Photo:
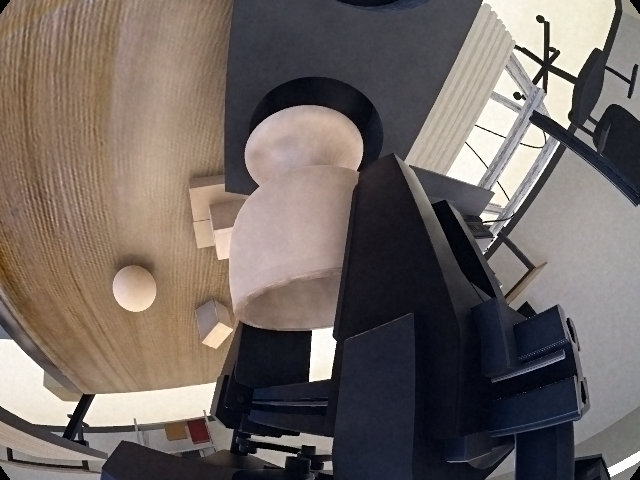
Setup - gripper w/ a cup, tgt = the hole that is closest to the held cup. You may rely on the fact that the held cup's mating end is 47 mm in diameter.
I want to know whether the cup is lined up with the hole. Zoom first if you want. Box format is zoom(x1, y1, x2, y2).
zoom(140, 0, 500, 360)
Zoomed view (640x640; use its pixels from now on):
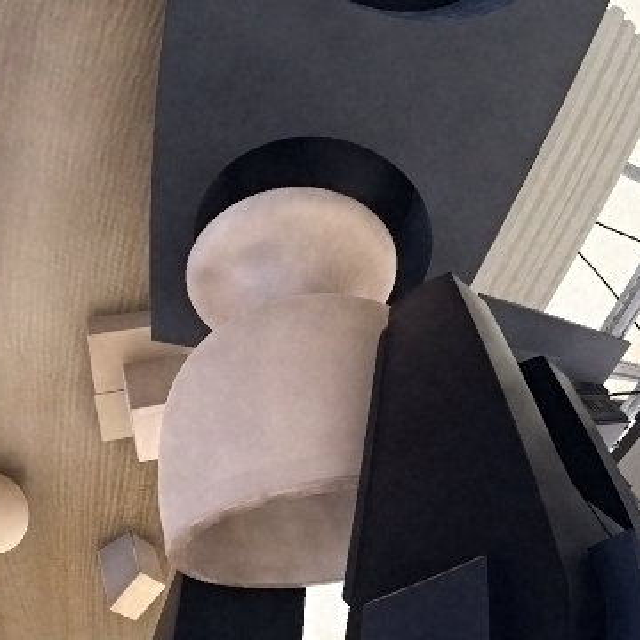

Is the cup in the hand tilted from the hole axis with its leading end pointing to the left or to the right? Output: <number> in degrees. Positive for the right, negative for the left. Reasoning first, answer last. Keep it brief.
Leading end at [292, 273]
50 mm back along its center line: [328, 502]
If it were straight, that would be at [263, 486]
The difference has a component of 68.5 px to the right
At about 7.11 px/mm, that's 68.5 / 7.11 = 9.6 mm
Its rear end leans asin(9.6 / 50) = 11° that way, so its leading end points to the left
=> -11

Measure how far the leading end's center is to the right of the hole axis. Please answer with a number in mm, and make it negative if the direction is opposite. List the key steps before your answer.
Leading end at [292, 273], hole at [312, 249]
Gap along the axis ≈ 8.5 mm
Pushed straight in, it lands at [295, 252]
Its miss has a component of 16.3 px to the left
Scale that way ≈ 4.58 px/mm
Offset = 16.3 / 4.58 = 3.6 mm
=> -3.6

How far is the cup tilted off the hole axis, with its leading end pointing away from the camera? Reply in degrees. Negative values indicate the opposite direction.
-6

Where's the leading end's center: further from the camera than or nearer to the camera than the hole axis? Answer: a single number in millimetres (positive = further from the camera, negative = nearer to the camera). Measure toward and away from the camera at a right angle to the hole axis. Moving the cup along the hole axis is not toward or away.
1.1

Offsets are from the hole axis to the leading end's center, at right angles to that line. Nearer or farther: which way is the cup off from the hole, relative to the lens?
Farther

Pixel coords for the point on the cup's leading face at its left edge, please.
[186, 276]

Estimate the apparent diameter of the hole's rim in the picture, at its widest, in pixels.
239

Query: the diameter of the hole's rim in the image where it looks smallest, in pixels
201

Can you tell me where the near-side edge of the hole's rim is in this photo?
[328, 137]

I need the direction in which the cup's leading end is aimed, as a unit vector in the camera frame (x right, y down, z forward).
[-0.14, -0.85, 0.51]

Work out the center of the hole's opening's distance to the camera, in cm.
10.7 cm

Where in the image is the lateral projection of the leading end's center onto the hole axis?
[310, 270]
